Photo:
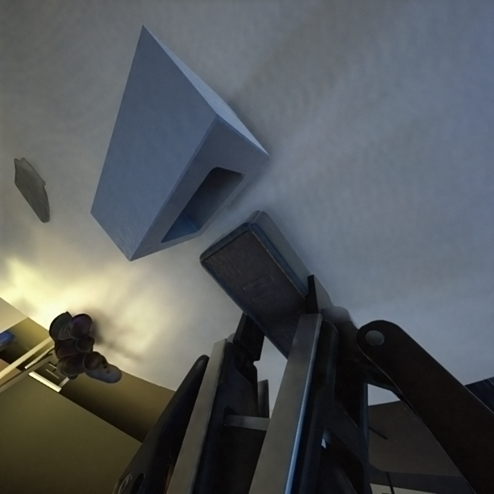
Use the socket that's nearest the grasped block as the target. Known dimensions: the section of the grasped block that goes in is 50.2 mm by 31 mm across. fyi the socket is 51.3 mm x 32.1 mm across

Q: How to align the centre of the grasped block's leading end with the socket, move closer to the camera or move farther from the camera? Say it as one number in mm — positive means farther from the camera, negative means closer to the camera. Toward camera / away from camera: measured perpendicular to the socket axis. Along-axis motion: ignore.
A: -19.2
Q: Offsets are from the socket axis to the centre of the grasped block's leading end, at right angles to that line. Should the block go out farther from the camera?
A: No
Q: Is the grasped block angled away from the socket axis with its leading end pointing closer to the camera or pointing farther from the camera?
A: Closer
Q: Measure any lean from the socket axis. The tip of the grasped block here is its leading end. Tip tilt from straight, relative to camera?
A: 13° toward the camera.
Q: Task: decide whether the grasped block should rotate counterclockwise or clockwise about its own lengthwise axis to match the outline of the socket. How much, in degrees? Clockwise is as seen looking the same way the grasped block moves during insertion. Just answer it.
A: Clockwise, 1°
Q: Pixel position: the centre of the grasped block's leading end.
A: (228, 231)
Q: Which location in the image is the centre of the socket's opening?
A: (203, 208)
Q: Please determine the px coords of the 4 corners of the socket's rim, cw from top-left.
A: (213, 165), (246, 174), (198, 231), (158, 244)
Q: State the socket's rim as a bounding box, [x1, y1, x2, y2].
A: [158, 165, 246, 244]
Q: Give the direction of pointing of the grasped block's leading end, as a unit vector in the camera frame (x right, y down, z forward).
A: [-0.61, -0.76, -0.21]
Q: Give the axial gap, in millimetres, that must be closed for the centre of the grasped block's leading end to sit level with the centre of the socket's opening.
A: 14.7 mm
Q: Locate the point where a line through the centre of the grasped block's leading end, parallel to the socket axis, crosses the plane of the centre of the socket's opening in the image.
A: (213, 214)
